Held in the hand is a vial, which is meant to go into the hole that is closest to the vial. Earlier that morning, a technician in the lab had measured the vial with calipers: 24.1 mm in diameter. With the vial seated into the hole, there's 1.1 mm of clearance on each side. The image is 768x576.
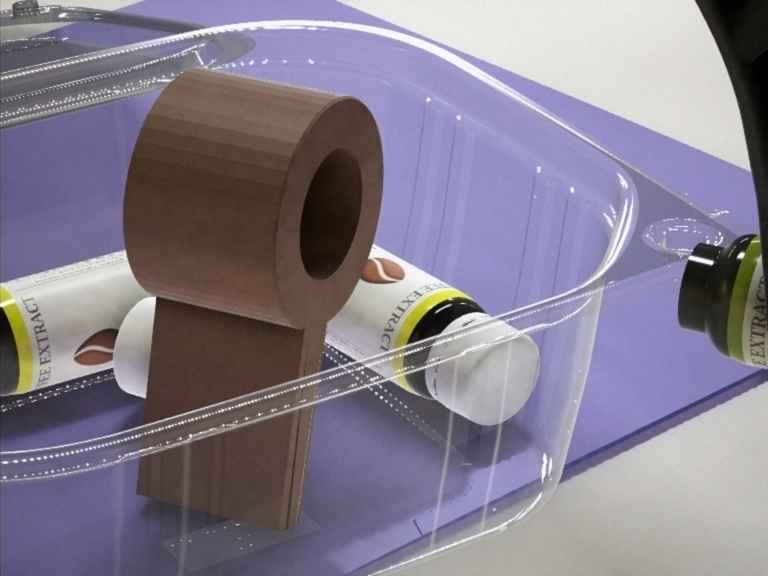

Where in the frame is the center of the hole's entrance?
[331, 214]

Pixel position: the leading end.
[692, 286]

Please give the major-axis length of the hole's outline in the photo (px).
134 px

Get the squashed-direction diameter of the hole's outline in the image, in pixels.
57 px

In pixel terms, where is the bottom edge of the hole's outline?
[317, 280]

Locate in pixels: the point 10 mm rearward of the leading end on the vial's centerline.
[744, 296]

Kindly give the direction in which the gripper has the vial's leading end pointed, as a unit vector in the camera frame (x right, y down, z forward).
[-0.91, -0.20, 0.36]

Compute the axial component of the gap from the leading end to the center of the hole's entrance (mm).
74.8 mm

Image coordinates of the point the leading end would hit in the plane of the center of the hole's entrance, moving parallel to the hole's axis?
[328, 209]

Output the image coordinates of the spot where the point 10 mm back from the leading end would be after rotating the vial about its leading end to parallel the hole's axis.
[744, 296]

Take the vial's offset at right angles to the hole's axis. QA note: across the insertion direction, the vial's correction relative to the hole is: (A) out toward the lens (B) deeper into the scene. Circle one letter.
B

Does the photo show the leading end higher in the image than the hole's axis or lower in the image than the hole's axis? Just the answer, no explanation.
Higher

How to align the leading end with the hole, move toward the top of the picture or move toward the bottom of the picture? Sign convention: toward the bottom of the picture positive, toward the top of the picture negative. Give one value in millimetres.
0.8

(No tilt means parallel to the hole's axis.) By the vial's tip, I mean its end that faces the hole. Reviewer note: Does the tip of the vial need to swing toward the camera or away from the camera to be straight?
The tip needs to swing 3° away from the camera.

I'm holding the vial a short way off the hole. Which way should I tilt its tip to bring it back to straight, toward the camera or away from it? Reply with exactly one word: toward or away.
away
